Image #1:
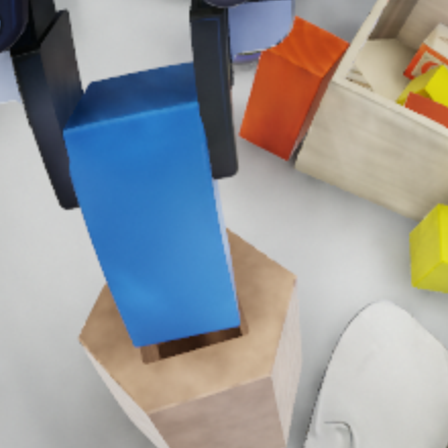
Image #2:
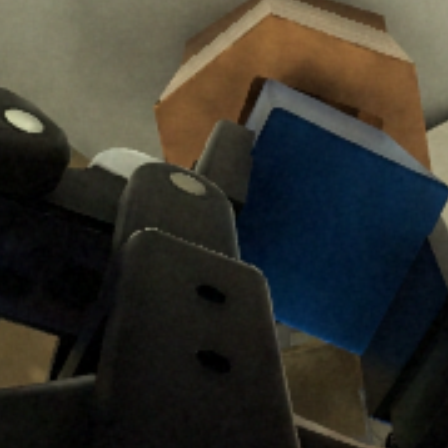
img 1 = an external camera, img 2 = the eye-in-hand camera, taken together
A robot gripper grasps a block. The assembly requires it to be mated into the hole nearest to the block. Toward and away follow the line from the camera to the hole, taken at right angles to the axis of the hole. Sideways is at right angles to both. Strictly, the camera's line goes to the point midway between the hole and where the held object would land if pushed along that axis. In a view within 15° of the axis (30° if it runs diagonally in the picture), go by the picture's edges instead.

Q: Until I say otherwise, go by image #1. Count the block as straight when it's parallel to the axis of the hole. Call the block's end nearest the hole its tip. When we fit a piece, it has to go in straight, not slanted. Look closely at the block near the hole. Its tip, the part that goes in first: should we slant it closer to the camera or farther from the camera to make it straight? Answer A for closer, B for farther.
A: B

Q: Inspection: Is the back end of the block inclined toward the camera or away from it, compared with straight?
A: The back end is inclined 8.5° away from the camera.

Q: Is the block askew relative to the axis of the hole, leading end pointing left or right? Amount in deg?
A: right, 0.4°

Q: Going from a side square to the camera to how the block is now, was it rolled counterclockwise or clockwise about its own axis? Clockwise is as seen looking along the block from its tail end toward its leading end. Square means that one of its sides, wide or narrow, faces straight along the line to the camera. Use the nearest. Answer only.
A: clockwise

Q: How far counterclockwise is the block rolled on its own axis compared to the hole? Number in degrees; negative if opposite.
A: -7.0
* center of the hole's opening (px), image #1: (185, 305)
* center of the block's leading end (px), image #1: (185, 299)
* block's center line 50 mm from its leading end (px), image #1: (143, 130)
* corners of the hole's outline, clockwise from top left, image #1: (130, 278), (225, 253), (250, 333), (142, 366)
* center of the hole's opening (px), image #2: (297, 160)
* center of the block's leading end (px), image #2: (299, 165)
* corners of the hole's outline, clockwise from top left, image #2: (255, 73), (386, 118), (337, 240), (209, 198)
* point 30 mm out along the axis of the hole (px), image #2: (300, 208)
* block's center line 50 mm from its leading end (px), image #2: (316, 218)
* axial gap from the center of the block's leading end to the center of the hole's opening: 2.6 mm
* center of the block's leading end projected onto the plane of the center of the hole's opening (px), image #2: (298, 161)
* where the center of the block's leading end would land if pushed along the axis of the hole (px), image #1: (187, 305)

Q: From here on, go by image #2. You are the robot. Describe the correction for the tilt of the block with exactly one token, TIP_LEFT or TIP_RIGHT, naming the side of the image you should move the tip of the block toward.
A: TIP_RIGHT

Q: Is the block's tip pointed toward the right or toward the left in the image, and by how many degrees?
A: Toward the left, 2.5°
